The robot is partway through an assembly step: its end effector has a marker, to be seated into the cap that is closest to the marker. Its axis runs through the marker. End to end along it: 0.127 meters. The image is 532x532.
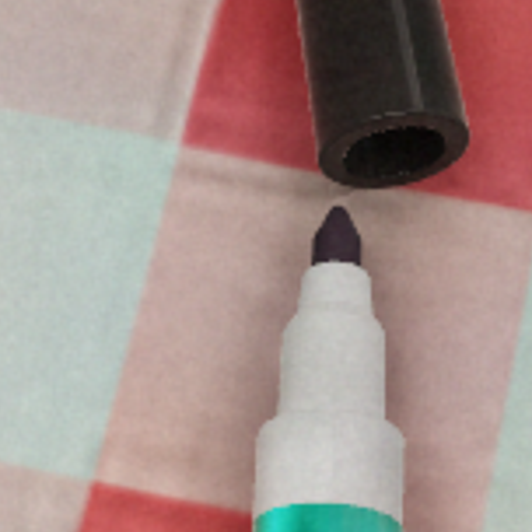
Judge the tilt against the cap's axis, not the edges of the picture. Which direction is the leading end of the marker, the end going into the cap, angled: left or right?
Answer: right
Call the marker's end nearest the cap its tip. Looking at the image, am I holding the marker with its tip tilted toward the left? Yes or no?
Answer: No
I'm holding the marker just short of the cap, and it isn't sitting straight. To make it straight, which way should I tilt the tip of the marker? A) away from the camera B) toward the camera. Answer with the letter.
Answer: B
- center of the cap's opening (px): (394, 153)
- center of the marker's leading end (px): (338, 207)
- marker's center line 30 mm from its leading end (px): (329, 470)
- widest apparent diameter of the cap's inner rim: 104 px
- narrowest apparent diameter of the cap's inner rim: 48 px
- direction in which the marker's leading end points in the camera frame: [0.08, -0.92, 0.38]
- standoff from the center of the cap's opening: 5 mm
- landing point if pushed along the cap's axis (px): (331, 162)
